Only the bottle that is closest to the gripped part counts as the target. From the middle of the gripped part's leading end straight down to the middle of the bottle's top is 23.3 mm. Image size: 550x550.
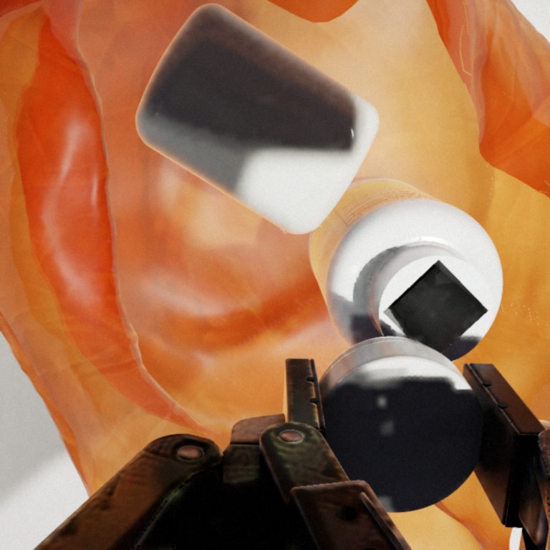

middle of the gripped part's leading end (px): (386, 404)
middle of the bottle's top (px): (435, 311)
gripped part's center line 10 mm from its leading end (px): (393, 423)
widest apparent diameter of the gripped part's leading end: 146 px
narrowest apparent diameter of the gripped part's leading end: 131 px
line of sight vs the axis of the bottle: 23°
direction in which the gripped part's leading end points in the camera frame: [-0.01, -0.26, 0.97]
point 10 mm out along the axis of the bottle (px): (445, 322)
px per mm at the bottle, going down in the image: 3.4
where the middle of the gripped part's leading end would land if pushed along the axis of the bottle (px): (370, 369)
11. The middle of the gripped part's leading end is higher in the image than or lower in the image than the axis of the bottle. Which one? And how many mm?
17 mm lower
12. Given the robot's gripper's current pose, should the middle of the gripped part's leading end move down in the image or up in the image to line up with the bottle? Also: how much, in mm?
17 mm up
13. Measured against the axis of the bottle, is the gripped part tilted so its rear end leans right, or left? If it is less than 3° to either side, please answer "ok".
ok
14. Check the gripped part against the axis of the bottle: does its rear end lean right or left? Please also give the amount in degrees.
1° left
